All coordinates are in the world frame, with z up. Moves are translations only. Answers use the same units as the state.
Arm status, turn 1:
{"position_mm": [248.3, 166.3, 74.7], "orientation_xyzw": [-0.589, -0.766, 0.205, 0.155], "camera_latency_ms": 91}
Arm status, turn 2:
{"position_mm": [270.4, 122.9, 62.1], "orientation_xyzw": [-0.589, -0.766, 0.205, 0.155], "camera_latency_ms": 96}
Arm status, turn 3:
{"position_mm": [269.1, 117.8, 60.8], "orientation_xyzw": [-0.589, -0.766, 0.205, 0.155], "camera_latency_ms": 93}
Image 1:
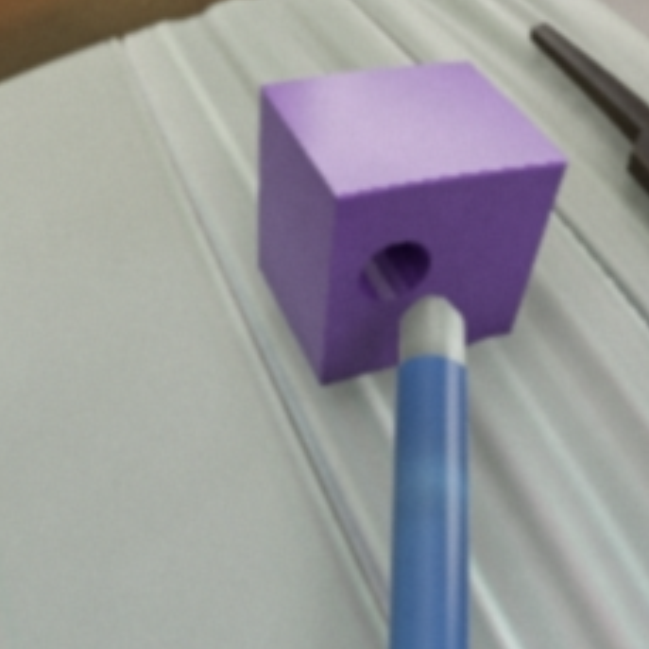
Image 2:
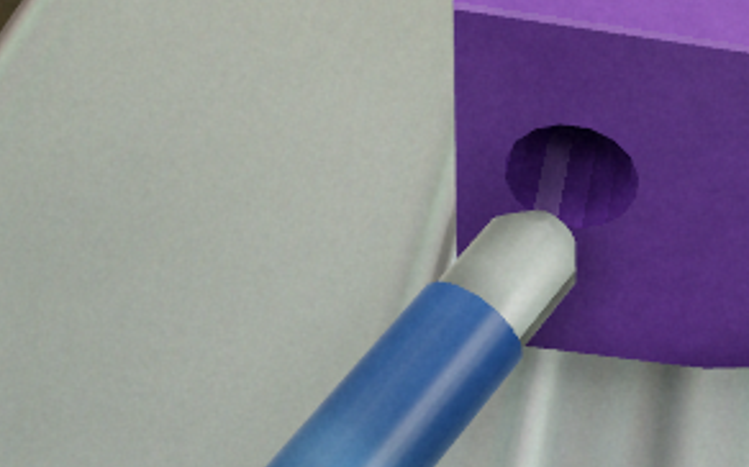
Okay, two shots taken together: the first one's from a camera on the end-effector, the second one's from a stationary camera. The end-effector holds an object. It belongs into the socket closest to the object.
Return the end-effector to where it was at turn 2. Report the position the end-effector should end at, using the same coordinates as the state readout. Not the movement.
[270.4, 122.9, 62.1]
